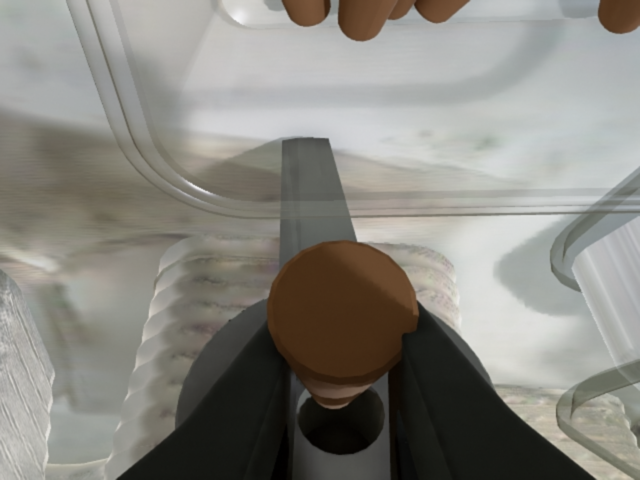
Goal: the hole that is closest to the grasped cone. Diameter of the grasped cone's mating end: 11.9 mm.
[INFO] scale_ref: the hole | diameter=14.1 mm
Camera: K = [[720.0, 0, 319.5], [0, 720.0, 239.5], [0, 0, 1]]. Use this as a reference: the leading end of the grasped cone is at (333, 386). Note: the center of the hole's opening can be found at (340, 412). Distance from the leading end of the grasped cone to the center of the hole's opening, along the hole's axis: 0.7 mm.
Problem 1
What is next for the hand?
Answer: Tilt the grasped cone's tail end 17 deg farther from the camera, pivoting on its leading end. Shift the grasped cone 1.7 mm right and 4.1 mm closer to the camera. Then push it straight in.
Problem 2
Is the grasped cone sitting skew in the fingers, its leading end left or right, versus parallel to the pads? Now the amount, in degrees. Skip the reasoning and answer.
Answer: 2 deg left
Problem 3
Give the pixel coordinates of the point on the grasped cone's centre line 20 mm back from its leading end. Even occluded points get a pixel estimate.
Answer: (337, 354)
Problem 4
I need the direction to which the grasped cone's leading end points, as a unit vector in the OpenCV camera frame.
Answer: [-0.01, 0.41, 0.91]
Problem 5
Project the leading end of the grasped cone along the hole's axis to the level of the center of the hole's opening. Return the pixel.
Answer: (332, 388)
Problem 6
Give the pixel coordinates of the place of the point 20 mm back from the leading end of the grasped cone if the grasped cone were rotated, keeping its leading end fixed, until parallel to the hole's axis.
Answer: (339, 316)
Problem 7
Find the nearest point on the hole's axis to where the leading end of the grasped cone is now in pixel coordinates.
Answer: (340, 410)
